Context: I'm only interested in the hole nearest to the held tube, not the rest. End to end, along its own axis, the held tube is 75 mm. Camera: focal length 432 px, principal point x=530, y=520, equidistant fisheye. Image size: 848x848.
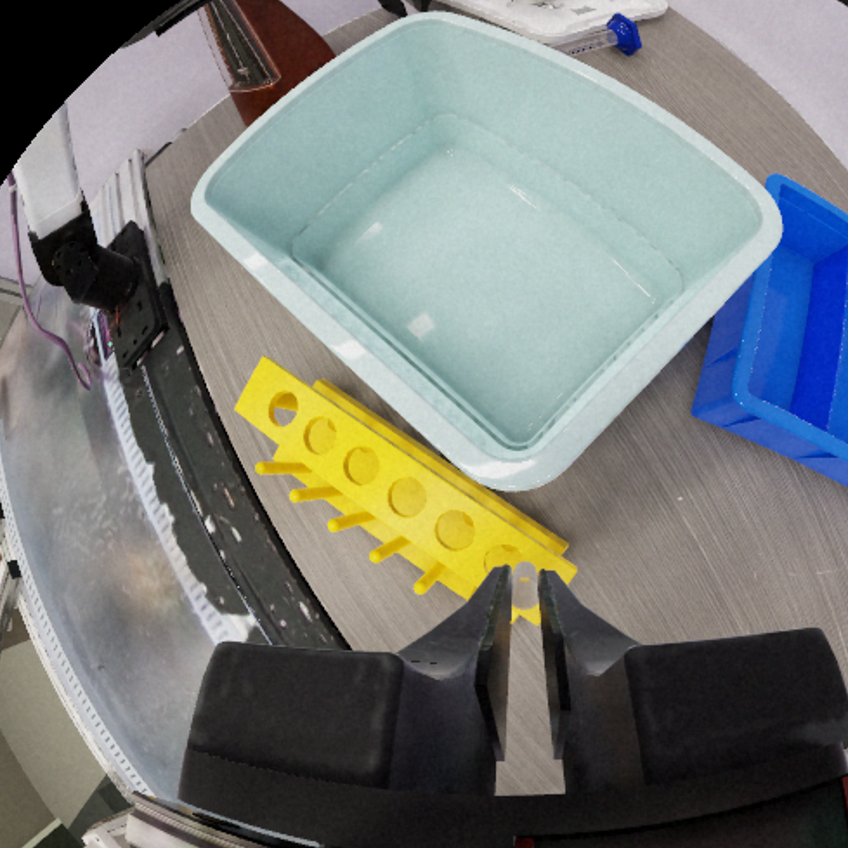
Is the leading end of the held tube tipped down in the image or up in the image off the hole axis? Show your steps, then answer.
Leading end at x=525, y=571
50 mm back along its center line: x=524, y=583
If it were straight, that would be at x=523, y=599
The difference has a component of 16.0 px up in the image
At about 2.41 px/mm, that's 16.0 / 2.41 = 6.6 mm
Its rear end leans asin(6.6 / 50) = 8° that way, so its leading end points down in the image
Answer: down

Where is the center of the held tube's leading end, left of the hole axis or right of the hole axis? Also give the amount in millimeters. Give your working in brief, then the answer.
Leading end at x=525, y=571, hole at x=504, y=564
Gap along the axis ≈ 9.7 mm
Pushed straight in, it lands at x=525, y=567
Its miss has a component of 20.7 px right
Scale that way ≈ 1.88 px/mm
Offset = 20.7 / 1.88 = 11.0 mm
Answer: right, 11.0 mm

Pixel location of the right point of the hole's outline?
x=525, y=564

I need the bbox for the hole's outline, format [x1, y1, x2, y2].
[484, 544, 524, 583]

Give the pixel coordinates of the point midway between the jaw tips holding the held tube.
x=523, y=563

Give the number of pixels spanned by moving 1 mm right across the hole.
1.9

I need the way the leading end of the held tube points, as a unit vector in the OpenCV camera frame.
[-0.01, 0.02, 1.00]

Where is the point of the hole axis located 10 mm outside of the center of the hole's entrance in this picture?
x=503, y=568

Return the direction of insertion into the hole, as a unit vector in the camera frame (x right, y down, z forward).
[0.00, -0.11, 0.99]

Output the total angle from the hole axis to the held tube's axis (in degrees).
8°
